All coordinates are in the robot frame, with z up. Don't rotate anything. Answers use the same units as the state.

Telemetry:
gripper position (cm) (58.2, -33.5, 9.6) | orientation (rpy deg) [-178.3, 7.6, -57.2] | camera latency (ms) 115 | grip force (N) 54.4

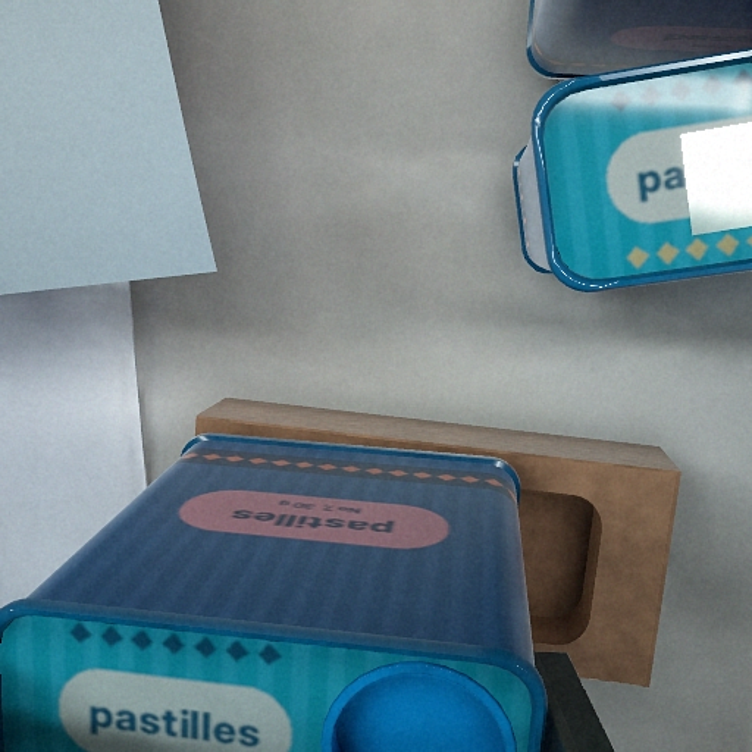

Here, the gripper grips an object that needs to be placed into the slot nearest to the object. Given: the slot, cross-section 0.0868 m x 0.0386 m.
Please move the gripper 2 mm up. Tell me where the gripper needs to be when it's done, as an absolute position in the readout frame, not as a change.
(58.2, -33.5, 9.8)
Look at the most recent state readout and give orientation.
[-178.3, 7.6, -57.2]
